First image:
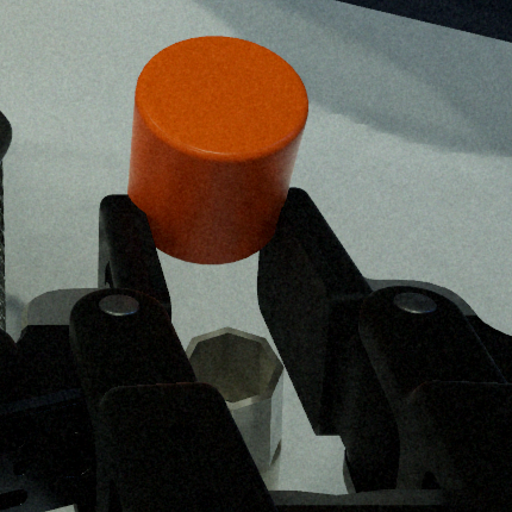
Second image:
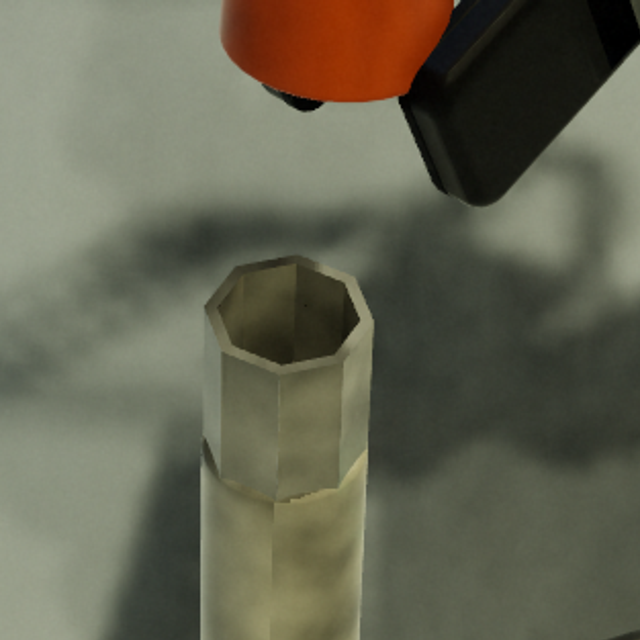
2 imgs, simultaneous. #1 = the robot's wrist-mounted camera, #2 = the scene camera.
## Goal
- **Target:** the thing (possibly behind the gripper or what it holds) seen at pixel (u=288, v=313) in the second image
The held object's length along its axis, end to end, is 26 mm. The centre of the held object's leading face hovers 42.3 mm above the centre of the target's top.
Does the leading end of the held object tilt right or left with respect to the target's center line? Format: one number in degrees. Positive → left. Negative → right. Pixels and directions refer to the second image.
3
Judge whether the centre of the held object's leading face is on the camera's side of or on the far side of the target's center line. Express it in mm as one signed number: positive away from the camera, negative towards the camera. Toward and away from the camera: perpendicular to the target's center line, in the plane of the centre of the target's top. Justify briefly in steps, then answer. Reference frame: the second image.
The second image: leading end at (332, 47), target at (288, 313)
The first image: leading end at (203, 204), target at (230, 366)
Let g be the gap along the axis, d the offset away from the second image's camera, and s the offset to the right in the second image
s ≈ 3.9 mm
In the second image it looks 28.2 mm out along the axis: 0.7 g + 0.72 d = 28.2
In the first image it looks 25.2 mm out along the axis: 0.63 g - 0.48 d - 0.61 s = 25.2
Solving: g = 42.3 mm, d = -1.9 mm
So: -1.9
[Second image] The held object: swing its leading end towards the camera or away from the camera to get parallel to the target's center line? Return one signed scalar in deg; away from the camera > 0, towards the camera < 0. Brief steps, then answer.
If it were straight, the held object would be seen about 48° from end-on
It's seen about 60° from end-on
Its top leans 60 - 48 = 12° away from the camera, so its leading end points towards the camera
So: 12
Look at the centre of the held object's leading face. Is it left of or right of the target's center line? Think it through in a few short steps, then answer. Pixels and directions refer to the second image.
Leading end at (332, 47), target at (288, 313)
Gap along the axis ≈ 42.3 mm
Pushed straight on, it lands at (322, 325)
Its miss has a component of 34.3 px right
Scale that way ≈ 8.82 px/mm
Offset = 34.3 / 8.82 = 3.9 mm
So: right
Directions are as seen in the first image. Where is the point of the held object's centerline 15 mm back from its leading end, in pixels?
(213, 144)
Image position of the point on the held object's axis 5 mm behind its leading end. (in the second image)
(337, 6)
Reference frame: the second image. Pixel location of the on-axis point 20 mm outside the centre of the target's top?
(292, 186)
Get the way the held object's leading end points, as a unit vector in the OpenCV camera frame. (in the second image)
[-0.11, 0.81, 0.58]
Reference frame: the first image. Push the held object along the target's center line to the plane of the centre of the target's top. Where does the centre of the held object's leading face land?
(209, 374)
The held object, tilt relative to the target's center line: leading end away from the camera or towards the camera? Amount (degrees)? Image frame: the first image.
10° away
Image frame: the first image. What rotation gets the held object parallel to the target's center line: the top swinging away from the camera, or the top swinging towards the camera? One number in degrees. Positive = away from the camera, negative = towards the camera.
10
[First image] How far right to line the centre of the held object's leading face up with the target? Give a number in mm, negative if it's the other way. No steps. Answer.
3.9
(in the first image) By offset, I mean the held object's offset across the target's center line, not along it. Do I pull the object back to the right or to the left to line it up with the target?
right
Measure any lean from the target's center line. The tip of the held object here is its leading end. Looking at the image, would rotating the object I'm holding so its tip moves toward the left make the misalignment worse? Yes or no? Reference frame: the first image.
Yes
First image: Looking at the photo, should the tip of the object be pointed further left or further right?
It should be pointed further right.
